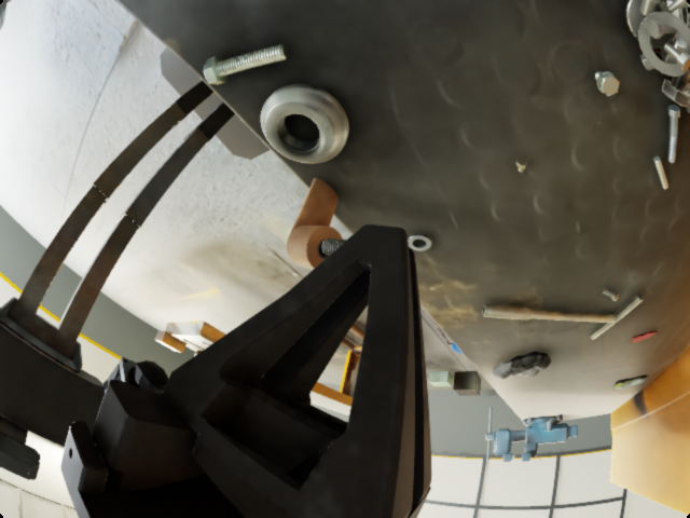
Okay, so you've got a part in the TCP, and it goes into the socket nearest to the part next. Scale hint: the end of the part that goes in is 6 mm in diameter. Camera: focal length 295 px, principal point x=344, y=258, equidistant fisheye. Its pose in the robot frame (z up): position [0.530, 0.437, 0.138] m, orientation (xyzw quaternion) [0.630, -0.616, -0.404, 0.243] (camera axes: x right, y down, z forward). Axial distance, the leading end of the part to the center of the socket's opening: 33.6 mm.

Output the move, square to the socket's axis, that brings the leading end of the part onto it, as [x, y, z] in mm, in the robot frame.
[-15.0, -15.1, -9.0]
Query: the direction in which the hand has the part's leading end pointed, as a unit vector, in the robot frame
[-0.29, 0.94, -0.19]
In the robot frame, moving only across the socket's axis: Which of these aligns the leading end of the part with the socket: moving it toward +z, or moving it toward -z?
-z
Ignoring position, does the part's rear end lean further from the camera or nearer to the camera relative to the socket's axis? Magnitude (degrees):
Can't tell exactly from this view: somewhere between 3 degrees nearer and 26 degrees further. I'd look again from closer, or from another side.
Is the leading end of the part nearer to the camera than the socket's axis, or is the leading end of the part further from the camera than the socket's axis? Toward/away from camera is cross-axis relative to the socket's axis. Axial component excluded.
nearer
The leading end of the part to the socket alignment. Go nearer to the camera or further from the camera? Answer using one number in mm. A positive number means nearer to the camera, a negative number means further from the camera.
-23.1
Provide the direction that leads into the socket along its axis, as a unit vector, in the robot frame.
[-0.52, 0.75, -0.40]
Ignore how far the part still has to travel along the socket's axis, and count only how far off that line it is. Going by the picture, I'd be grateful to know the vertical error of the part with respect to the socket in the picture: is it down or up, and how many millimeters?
Up, 1.1 mm
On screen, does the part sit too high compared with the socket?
Yes
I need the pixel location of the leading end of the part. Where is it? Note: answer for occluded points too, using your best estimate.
x=325, y=246
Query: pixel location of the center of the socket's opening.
x=326, y=249
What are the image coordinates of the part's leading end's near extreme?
x=320, y=245
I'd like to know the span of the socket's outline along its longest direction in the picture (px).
17 px
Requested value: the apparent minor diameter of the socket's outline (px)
14 px
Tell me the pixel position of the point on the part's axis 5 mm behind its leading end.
x=337, y=247
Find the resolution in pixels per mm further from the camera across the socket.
1.7
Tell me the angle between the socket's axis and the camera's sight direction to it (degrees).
34 degrees
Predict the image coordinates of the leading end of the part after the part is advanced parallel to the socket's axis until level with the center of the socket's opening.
x=285, y=240
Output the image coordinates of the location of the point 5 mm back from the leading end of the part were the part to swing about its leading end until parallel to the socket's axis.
x=333, y=247
